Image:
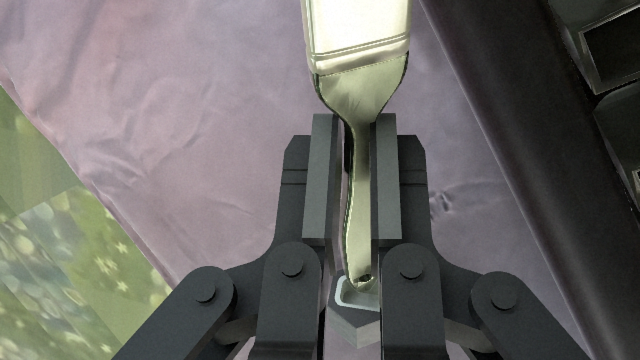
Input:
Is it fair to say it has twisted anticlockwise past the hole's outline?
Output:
Yes
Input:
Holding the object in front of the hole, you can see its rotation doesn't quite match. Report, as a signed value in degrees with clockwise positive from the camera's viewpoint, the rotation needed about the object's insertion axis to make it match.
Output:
+28.0 degrees
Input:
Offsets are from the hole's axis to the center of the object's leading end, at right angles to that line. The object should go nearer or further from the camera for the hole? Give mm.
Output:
Nearer, 2 mm.
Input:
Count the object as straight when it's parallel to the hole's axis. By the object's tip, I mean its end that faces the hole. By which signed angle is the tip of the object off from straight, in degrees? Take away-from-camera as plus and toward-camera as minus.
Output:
-4.7°
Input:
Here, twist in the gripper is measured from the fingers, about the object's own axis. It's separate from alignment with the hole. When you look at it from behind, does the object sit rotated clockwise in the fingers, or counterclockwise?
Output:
counterclockwise
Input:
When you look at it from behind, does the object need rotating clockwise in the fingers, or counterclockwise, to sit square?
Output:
clockwise
